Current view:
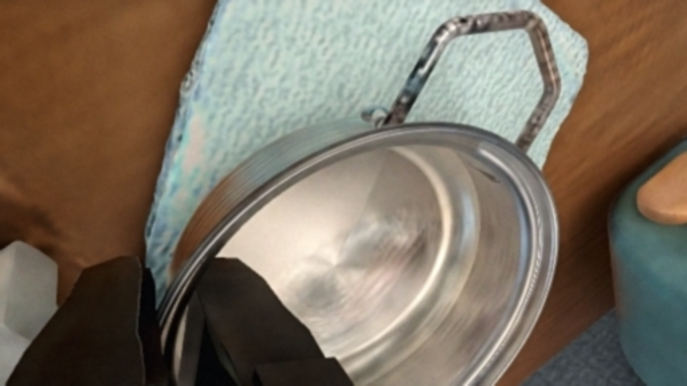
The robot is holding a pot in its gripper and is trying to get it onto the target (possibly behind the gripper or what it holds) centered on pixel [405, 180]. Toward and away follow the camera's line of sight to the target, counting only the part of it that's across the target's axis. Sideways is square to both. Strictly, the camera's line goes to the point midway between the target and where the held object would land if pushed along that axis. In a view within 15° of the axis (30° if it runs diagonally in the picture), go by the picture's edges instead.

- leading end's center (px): (333, 264)
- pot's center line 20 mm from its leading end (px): (365, 308)
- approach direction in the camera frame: [-0.41, -0.41, 0.81]
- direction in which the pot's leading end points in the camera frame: [-0.41, -0.42, 0.81]
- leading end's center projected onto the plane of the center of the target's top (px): (327, 255)
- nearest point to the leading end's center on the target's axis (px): (414, 187)

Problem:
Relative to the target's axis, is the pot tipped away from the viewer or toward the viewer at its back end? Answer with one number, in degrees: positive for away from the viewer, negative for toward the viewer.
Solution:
0

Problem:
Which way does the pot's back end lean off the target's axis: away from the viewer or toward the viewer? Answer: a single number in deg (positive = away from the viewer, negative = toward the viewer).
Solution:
0

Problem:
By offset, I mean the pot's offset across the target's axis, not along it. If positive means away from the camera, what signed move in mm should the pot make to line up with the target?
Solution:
+1.1 mm

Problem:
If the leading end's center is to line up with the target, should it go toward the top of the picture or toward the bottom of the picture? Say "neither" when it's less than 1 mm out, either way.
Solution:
up

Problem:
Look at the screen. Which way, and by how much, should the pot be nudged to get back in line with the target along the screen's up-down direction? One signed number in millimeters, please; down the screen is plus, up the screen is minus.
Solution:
-32.1 mm
